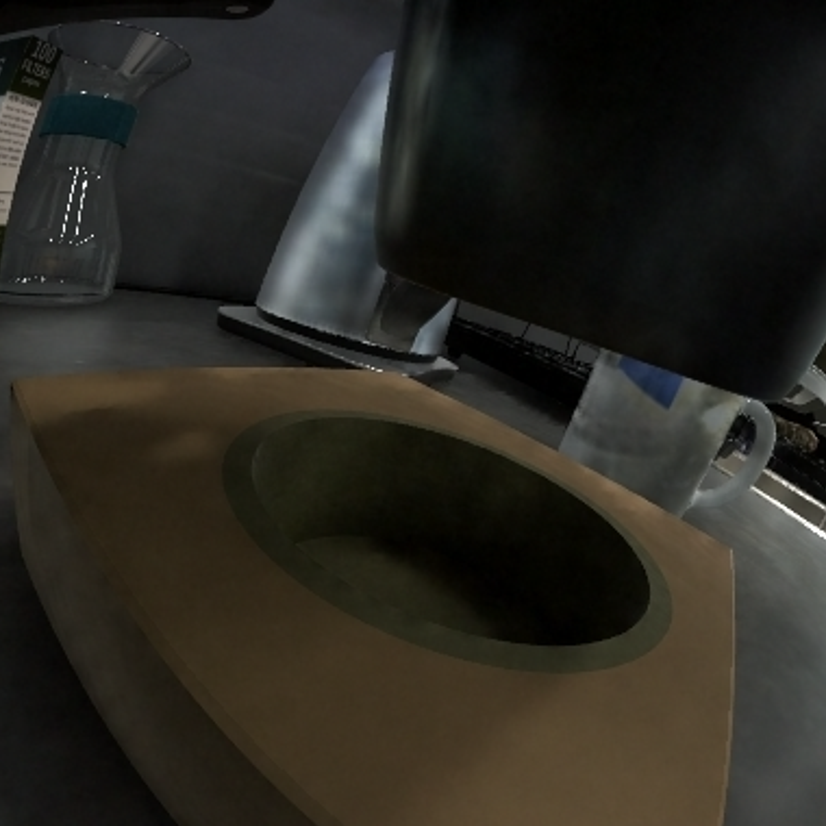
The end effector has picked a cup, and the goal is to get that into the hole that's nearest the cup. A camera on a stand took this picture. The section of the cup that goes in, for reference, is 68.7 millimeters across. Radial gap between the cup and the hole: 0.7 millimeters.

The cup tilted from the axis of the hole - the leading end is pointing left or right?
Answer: right

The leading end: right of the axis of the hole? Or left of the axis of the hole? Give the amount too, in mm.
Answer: right, 6.4 mm

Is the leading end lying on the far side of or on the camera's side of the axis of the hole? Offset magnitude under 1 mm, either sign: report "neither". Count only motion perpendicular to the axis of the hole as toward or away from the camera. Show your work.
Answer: Leading end at [585, 312], hole at [463, 499]
Gap along the axis ≈ 35.5 mm
Pushed straight in, it lands at [494, 525]
Its miss has a component of 11.5 px towards the camera
Scale that way ≈ 2.36 px/mm
Offset = 11.5 / 2.36 = 4.9 mm
So: camera's side

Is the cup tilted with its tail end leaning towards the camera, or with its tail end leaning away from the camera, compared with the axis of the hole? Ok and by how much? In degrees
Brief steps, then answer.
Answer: If it were straight, the cup would be seen about 94° from end-on
It's seen about 85° from end-on
Its tail end leans 94 - 85 = 9° towards the camera, so its leading end points away from the camera
So: towards, 9°

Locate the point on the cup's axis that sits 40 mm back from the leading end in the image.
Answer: [663, 66]

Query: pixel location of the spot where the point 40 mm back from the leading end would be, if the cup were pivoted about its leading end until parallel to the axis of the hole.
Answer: [677, 90]

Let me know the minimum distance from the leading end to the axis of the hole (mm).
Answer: 8.0 mm
